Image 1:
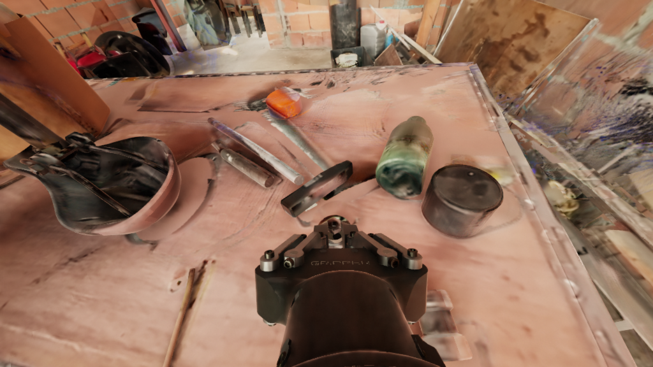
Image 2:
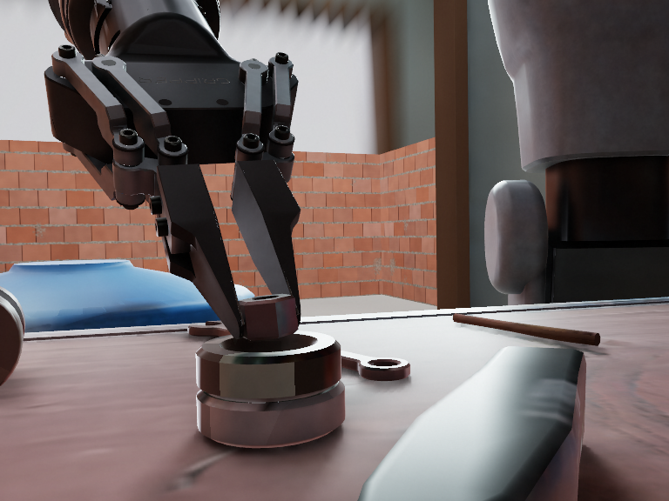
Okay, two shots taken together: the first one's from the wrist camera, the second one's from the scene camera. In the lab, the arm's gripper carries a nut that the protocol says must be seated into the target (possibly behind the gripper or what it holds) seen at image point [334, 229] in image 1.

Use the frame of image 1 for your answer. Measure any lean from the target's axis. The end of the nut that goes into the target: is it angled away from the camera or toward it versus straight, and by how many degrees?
Away from the camera, 2.6°
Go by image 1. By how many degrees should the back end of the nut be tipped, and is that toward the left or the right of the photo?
4.5°, toward the left.
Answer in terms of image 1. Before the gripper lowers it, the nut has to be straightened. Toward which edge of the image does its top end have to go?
Left
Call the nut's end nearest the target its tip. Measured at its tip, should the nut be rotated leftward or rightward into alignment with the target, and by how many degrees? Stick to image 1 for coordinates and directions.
Rightward, 4.5°
